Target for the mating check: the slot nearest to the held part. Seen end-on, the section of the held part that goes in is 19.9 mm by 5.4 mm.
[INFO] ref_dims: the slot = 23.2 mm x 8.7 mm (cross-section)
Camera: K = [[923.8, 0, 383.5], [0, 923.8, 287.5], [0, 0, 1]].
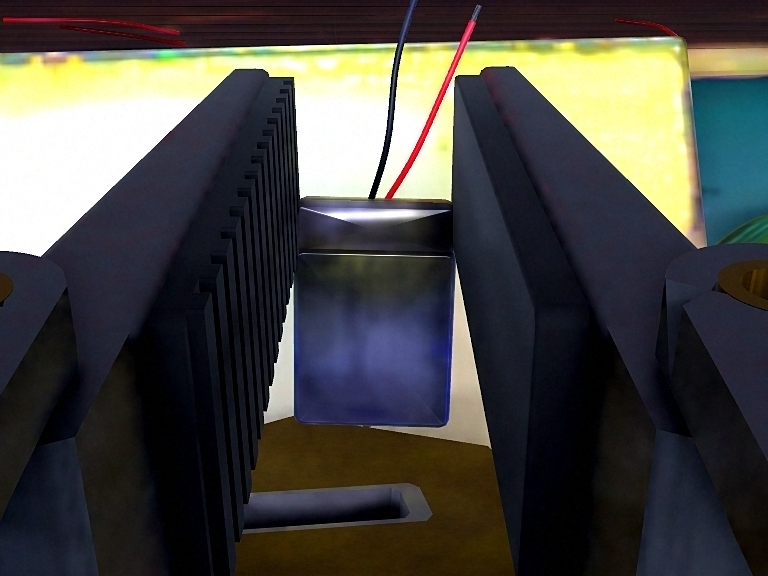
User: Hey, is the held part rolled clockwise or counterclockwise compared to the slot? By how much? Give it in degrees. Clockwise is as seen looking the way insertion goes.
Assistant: 11° clockwise
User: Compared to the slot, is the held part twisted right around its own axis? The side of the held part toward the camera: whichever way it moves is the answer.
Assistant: no
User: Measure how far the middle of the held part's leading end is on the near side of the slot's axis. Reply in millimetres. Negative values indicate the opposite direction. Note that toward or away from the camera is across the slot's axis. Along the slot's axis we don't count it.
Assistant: -4
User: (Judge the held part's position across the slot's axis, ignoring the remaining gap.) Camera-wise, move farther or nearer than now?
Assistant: Nearer
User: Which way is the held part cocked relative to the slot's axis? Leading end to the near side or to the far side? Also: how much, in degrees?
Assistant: 1° to the far side
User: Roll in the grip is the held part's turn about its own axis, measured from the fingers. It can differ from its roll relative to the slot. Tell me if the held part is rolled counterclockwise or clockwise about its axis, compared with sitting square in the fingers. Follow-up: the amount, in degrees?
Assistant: 1° clockwise
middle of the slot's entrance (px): (317, 507)
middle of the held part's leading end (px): (371, 419)
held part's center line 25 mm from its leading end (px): (375, 231)
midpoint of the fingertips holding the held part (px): (375, 162)
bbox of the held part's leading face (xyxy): [293, 409, 449, 430]
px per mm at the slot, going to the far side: 3.7
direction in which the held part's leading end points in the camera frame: [-0.02, 0.97, 0.26]
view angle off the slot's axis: 63°
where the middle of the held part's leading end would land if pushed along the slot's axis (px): (370, 494)
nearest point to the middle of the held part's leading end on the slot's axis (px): (317, 430)
